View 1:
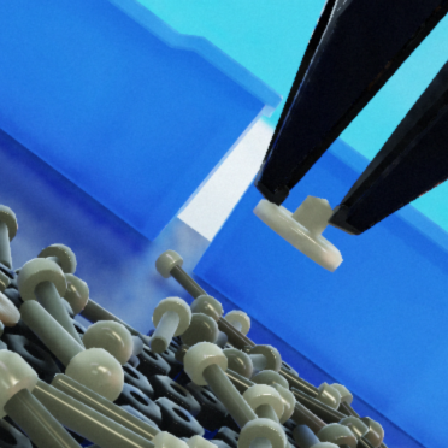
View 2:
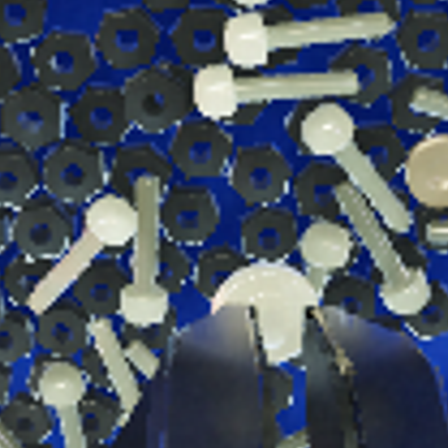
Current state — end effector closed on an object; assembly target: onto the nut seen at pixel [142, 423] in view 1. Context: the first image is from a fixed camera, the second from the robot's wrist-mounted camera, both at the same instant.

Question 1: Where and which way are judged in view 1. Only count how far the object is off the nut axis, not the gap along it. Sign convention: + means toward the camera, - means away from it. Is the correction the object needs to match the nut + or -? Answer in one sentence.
The correction is +.
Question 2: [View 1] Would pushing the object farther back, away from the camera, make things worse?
Yes
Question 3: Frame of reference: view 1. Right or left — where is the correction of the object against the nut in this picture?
Left
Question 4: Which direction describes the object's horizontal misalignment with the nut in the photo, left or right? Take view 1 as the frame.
Right
